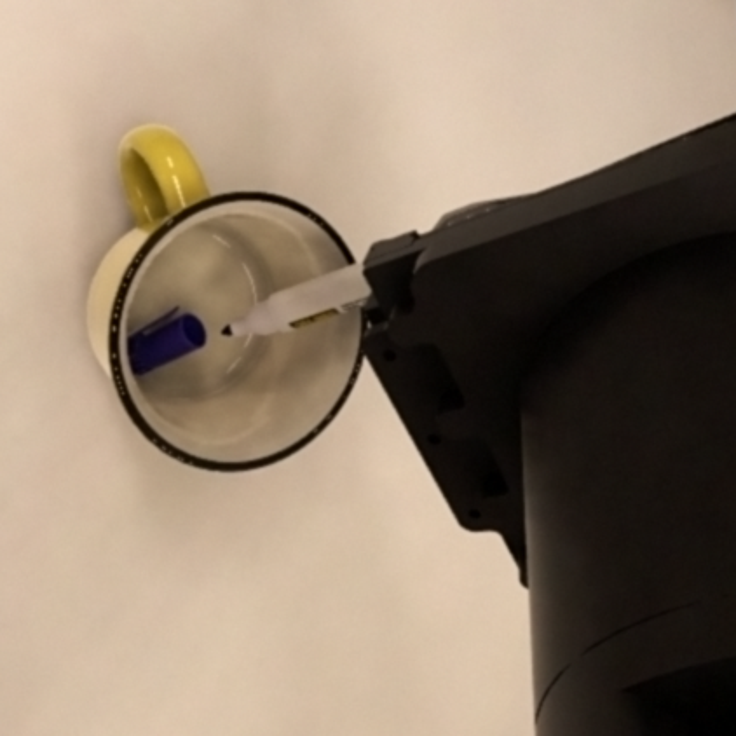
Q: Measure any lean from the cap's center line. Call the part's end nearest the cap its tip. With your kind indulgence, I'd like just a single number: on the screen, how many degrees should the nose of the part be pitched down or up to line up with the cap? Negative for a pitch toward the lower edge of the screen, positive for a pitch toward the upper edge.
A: -6°
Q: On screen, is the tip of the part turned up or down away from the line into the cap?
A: up
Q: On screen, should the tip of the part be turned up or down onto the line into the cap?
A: down
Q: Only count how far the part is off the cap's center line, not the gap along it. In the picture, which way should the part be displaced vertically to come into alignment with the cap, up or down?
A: Up
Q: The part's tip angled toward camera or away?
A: away
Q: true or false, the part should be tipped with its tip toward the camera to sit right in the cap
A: true
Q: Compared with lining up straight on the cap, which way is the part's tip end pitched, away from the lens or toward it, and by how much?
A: Away from the lens, 4°
